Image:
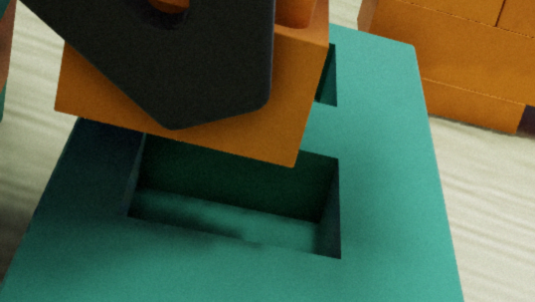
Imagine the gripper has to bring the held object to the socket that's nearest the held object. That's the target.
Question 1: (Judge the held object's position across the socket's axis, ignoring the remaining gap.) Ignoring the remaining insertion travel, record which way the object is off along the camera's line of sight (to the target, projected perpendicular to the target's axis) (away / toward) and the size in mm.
Toward, 3.8 mm

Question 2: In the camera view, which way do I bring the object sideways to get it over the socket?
To the right
